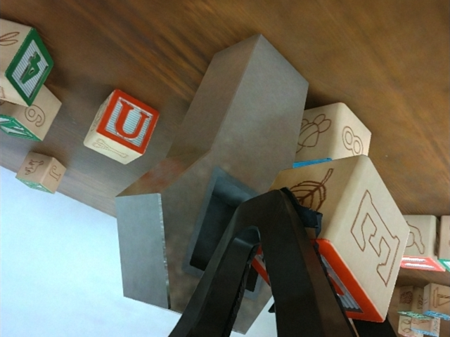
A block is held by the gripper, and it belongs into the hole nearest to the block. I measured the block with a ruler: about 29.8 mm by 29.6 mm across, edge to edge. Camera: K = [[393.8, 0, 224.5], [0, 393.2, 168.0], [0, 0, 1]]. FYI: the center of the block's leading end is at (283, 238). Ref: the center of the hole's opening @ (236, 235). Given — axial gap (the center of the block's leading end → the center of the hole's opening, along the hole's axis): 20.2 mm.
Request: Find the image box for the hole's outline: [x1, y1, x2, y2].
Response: [188, 174, 274, 292]

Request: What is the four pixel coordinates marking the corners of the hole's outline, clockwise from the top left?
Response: (218, 174), (274, 211), (253, 292), (188, 264)

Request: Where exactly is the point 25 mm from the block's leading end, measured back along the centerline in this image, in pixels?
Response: (358, 235)

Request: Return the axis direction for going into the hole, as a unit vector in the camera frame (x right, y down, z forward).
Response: [-0.67, 0.10, 0.73]

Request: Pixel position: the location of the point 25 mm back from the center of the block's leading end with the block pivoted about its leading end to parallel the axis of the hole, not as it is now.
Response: (359, 241)

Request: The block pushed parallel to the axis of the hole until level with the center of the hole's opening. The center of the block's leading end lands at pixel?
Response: (236, 236)

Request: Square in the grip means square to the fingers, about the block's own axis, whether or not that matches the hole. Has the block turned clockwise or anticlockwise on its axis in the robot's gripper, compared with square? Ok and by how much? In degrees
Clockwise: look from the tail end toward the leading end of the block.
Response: Clockwise, 14°

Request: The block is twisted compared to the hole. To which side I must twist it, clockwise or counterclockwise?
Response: Counterclockwise

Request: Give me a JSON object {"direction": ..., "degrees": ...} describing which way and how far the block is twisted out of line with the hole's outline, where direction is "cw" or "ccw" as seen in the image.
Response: {"direction": "cw", "degrees": 21}

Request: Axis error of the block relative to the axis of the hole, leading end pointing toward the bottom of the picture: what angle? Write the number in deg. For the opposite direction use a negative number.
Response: 3
